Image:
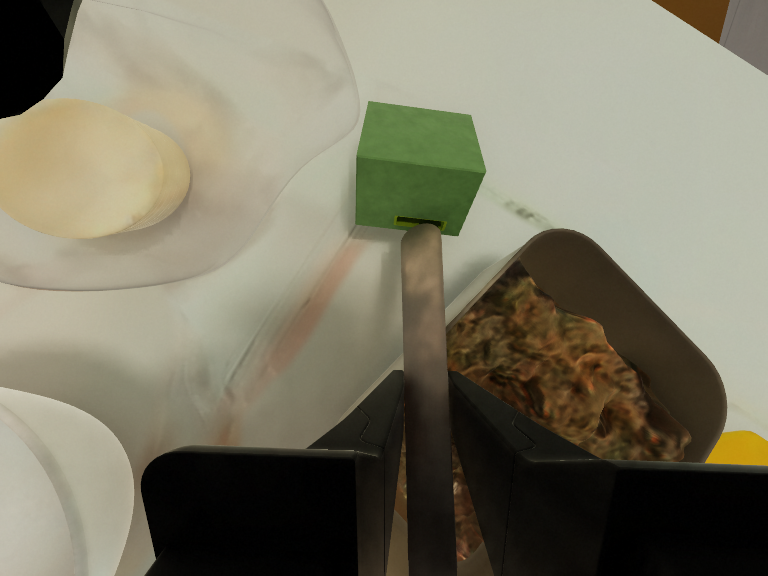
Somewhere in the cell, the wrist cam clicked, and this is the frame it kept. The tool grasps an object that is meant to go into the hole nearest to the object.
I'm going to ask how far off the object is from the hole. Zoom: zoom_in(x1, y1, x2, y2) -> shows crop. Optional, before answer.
zoom_in(350, 170, 530, 350)
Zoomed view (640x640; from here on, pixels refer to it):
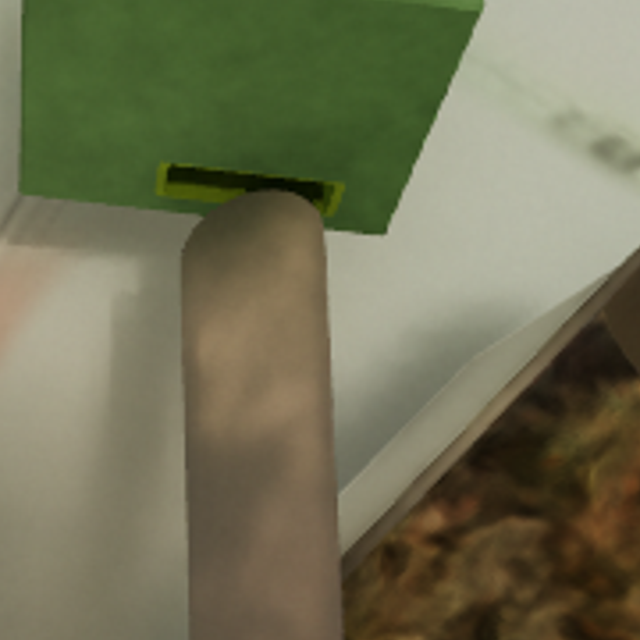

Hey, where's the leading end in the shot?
(248, 194)

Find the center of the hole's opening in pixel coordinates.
(248, 189)

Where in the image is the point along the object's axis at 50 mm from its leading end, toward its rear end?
(259, 490)

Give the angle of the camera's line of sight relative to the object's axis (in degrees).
44 degrees

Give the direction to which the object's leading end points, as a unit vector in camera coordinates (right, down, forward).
[0.05, -0.83, 0.55]

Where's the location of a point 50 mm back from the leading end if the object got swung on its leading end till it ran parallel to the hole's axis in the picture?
(255, 483)

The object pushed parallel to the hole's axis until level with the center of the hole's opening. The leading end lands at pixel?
(248, 170)

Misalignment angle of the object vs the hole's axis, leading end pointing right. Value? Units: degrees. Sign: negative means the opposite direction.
-1

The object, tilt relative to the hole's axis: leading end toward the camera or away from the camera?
Toward

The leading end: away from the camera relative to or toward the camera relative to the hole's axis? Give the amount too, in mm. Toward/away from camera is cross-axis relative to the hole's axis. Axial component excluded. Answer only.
Toward, 3.7 mm

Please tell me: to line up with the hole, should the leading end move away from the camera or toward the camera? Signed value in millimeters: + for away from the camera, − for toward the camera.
3.7

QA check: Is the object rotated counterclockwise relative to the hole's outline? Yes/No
Yes

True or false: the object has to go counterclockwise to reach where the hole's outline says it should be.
False.
